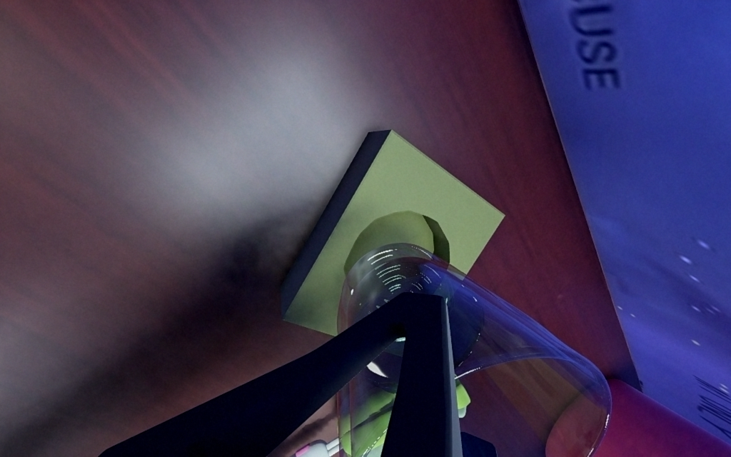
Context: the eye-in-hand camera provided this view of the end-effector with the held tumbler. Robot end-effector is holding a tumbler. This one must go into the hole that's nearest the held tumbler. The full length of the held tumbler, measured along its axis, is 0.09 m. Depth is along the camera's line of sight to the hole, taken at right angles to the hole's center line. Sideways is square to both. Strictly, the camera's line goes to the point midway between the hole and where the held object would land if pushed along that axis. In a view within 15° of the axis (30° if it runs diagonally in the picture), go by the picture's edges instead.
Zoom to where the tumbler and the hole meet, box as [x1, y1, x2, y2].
[190, 37, 610, 457]
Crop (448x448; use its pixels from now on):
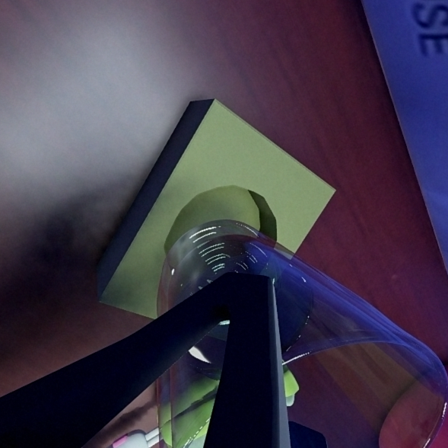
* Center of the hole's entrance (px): [224, 243]
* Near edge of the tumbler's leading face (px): [183, 233]

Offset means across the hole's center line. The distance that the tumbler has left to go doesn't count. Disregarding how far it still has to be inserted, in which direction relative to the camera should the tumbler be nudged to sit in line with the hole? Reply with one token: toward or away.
toward

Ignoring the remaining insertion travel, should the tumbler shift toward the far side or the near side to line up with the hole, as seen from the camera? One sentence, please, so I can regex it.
It should shift toward the near side.
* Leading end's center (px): [216, 269]
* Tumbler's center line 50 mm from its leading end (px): [254, 340]
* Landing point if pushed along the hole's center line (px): [212, 263]
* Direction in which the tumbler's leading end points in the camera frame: [-0.20, -0.34, 0.92]

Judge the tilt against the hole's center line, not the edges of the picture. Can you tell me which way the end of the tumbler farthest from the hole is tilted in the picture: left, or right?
Left

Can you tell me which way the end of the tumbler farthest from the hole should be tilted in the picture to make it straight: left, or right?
Right
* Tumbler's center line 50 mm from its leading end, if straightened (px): [267, 333]
